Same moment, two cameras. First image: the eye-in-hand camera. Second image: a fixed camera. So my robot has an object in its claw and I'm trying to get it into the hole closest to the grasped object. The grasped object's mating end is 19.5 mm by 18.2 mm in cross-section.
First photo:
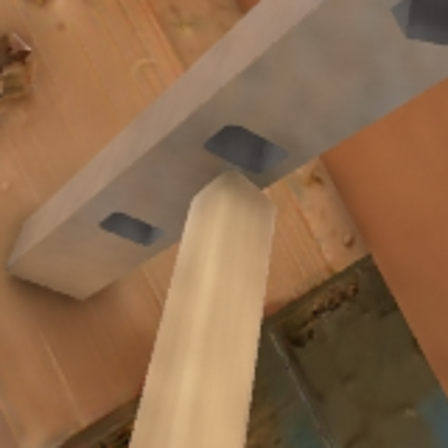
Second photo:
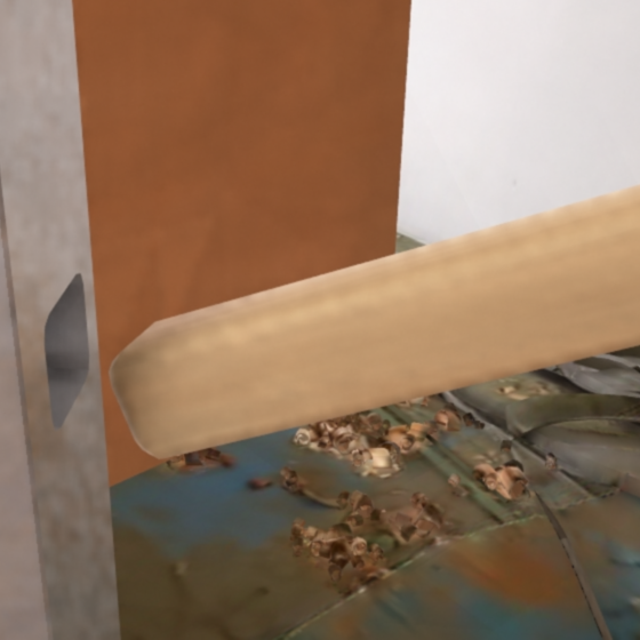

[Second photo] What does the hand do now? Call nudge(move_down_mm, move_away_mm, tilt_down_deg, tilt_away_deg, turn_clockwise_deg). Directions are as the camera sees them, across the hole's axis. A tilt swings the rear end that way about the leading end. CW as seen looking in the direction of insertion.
nudge(-5.9, -8.9, 16, 19, -8)
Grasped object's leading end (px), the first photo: [235, 198]
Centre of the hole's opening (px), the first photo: [245, 150]
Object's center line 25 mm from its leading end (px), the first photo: [223, 258]
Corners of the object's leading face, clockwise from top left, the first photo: [192, 196], [231, 163], [278, 200], [238, 231]
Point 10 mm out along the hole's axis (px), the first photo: [237, 180]
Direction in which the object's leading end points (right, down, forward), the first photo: [0.01, -0.53, 0.85]
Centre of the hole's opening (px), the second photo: [68, 350]
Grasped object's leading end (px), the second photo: [144, 392]
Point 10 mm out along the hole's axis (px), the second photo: [134, 353]
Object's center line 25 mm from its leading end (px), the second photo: [286, 355]
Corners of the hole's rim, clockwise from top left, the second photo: [82, 265], [90, 371], [53, 440], [42, 324]
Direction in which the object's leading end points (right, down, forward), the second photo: [-0.91, 0.25, 0.33]
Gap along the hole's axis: 10.0 mm
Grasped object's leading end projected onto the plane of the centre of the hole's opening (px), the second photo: [81, 388]
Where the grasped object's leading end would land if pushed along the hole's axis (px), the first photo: [242, 168]
